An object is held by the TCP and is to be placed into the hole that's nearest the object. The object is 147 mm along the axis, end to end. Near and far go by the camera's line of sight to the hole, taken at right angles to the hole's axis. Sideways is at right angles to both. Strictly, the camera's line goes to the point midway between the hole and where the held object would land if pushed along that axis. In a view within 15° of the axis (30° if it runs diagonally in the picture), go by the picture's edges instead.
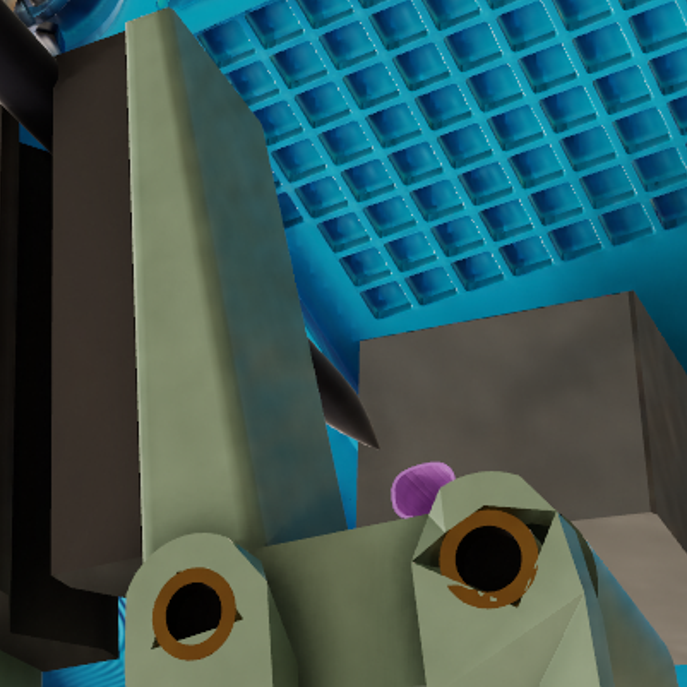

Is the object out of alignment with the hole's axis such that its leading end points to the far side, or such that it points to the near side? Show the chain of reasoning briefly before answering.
If it were straight, the object would be seen about 35° from end-on
It's seen about 28° from end-on
Its rear end leans 35 - 28 = 7° to the near side, so its leading end points to the far side
Final answer: Far side
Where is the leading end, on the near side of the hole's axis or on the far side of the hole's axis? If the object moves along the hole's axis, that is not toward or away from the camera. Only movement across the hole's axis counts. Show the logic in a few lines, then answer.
Leading end at (378, 448), hole at (423, 490)
Gap along the axis ≈ 10.8 mm
Pushed straight in, it lands at (409, 480)
Its miss has a component of 17.3 px to the far side
Scale that way ≈ 6.22 px/mm
Offset = 17.3 / 6.22 = 2.8 mm
Final answer: Far side
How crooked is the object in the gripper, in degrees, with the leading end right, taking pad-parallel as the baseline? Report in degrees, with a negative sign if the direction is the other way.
0
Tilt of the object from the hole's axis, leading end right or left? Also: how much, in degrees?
0°
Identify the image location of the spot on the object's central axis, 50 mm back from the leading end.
(228, 292)
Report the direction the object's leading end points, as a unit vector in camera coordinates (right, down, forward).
[0.48, 0.51, 0.71]
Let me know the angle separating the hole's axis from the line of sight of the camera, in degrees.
33°
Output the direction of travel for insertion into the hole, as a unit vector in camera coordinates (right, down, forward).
[0.54, 0.56, 0.63]
